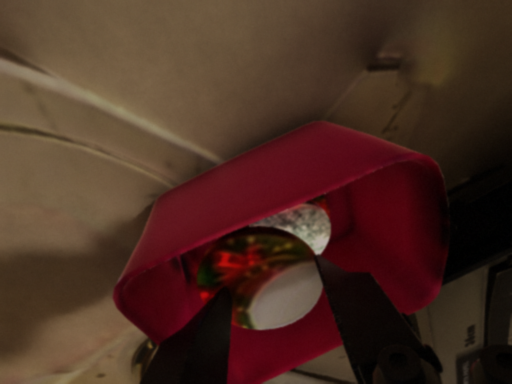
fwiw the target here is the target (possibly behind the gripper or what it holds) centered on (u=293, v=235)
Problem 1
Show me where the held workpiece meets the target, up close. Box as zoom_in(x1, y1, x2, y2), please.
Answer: zoom_in(90, 90, 380, 380)
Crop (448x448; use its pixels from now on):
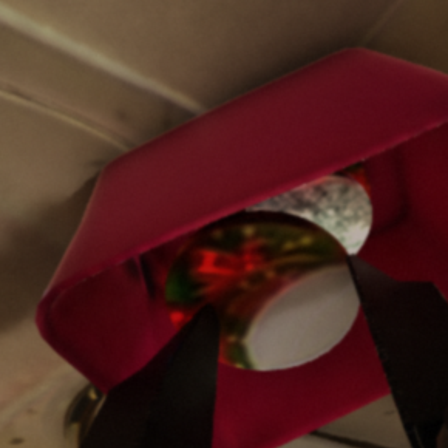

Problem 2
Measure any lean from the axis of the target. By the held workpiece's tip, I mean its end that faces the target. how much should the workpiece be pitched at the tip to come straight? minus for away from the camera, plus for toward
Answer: +10°

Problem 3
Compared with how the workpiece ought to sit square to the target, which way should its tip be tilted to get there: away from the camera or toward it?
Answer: Toward it

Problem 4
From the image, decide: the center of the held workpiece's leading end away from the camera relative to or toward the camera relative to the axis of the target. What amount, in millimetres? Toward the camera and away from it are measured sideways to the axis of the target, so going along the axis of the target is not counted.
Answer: toward, 10 mm

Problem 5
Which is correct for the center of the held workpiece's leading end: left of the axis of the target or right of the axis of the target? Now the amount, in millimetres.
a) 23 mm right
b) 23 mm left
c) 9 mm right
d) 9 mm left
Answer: b
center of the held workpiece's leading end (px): (262, 292)
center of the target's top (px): (314, 224)
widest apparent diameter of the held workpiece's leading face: 191 px
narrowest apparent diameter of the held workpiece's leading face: 151 px
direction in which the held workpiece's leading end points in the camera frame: [0.02, -0.39, 0.92]
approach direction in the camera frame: [-0.19, -0.48, 0.85]
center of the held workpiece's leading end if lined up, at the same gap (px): (344, 285)
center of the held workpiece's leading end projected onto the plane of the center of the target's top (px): (245, 228)
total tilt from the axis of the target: 14 degrees
